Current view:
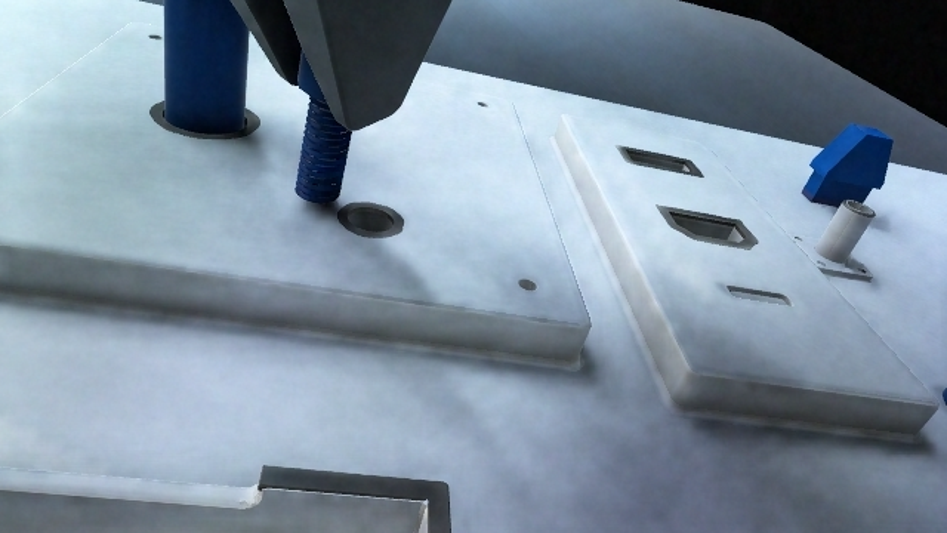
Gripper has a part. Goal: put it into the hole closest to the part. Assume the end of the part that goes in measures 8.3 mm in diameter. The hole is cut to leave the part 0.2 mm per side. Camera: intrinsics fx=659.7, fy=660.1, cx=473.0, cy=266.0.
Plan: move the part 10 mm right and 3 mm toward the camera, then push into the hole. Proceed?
No. Swing the part's back end 3° left and 3° away from the camera, pivoting on its bottom. Then make that move, and guide it straight in.

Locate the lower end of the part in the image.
[317, 191]

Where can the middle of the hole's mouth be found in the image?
[371, 219]

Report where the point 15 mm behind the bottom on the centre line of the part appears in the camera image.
[330, 119]

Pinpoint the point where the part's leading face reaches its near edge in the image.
[314, 203]

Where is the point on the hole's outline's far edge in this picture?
[372, 207]

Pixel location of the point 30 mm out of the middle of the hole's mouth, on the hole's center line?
[398, 63]

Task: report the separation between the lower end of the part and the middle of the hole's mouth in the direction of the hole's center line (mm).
2 mm

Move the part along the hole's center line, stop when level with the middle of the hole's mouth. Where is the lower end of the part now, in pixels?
[316, 201]

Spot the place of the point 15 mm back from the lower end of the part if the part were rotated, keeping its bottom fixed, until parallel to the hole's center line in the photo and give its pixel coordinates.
[326, 116]
